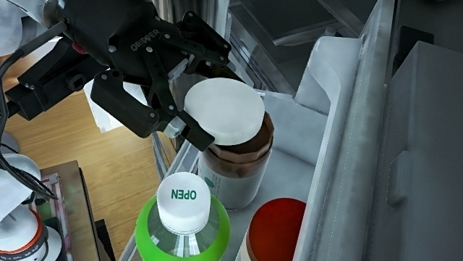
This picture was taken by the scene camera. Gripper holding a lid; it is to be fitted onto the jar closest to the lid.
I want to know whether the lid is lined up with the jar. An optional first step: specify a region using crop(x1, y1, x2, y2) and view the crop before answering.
crop(120, 30, 290, 200)
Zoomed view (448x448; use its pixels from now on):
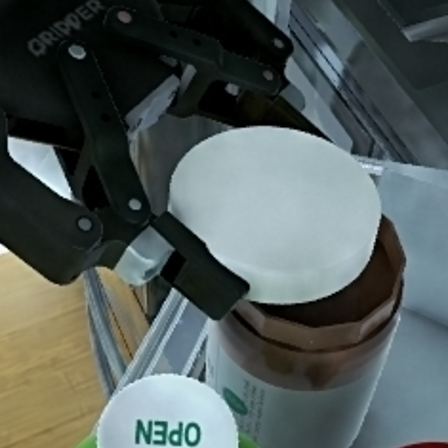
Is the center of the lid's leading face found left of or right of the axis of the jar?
left
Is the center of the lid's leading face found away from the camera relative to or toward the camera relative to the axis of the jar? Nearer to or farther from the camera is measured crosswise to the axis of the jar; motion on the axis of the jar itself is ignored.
away
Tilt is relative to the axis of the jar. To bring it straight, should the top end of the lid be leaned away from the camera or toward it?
Lean it 6.5 degrees toward the camera.
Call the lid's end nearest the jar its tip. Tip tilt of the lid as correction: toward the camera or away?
As correction, the tip should be tilted 6.5° away from the camera.
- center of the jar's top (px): (314, 252)
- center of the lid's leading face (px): (271, 225)
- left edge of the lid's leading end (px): (169, 207)
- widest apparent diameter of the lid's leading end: 207 px
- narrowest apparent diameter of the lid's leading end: 146 px
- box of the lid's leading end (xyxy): [167, 156, 373, 305]
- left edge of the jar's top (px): (223, 237)
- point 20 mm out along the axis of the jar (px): (321, 217)
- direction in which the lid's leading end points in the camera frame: [-0.13, 0.67, 0.73]
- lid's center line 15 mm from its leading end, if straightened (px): (275, 198)
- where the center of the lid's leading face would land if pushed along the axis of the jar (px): (270, 236)
